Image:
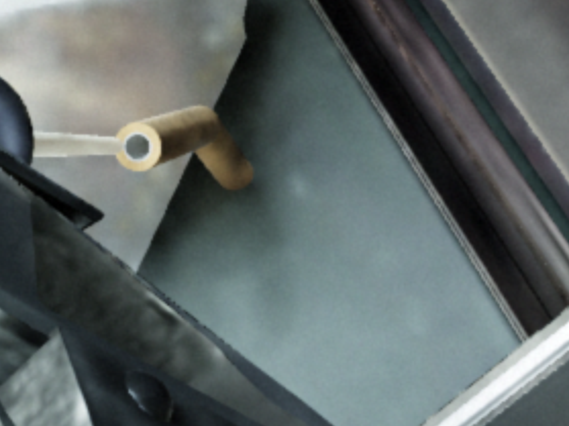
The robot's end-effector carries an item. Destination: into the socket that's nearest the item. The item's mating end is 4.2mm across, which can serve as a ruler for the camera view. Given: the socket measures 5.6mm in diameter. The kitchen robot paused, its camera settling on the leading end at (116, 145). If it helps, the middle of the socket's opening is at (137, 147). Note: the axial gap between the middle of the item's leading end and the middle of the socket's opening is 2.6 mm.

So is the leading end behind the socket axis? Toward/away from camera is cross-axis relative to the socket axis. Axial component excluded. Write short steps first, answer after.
Leading end at (116, 145), socket at (137, 147)
Gap along the axis ≈ 2.6 mm
Pushed straight in, it lands at (119, 144)
Its miss has a component of 16.0 px away from the viewer
Scale that way ≈ 4.33 px/mm
Offset = 16.0 / 4.33 = 3.7 mm
Answer: yes
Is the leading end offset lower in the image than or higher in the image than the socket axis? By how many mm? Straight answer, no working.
1.7 mm higher
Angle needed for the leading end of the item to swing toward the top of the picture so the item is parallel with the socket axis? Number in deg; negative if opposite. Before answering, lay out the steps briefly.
Leading end at (116, 145)
50 mm back along its center line: (31, 144)
If it were straight, that would be at (27, 173)
The difference has a component of 27.1 px toward the top of the picture
At about 5.61 px/mm, that's 27.1 / 5.61 = 4.8 mm
Its tail end leans asin(4.8 / 50) = 6° that way, so its leading end points toward the bottom of the picture
Answer: 6
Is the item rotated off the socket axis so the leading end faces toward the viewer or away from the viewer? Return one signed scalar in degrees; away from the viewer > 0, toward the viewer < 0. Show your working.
Leading end at (116, 145)
50 mm back along its center line: (31, 144)
If it were straight, that would be at (27, 173)
The difference has a component of 12.2 px toward the viewer
At about 5.14 px/mm, that's 12.2 / 5.14 = 2.4 mm
Its tail end leans asin(2.4 / 50) = 3° that way, so its leading end points away from the viewer
Answer: 3
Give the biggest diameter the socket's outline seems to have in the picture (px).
26
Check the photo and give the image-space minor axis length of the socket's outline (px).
24
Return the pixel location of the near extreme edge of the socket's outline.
(149, 143)
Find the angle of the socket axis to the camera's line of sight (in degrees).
18
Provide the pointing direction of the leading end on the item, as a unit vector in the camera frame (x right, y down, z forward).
[0.38, -0.01, 0.93]
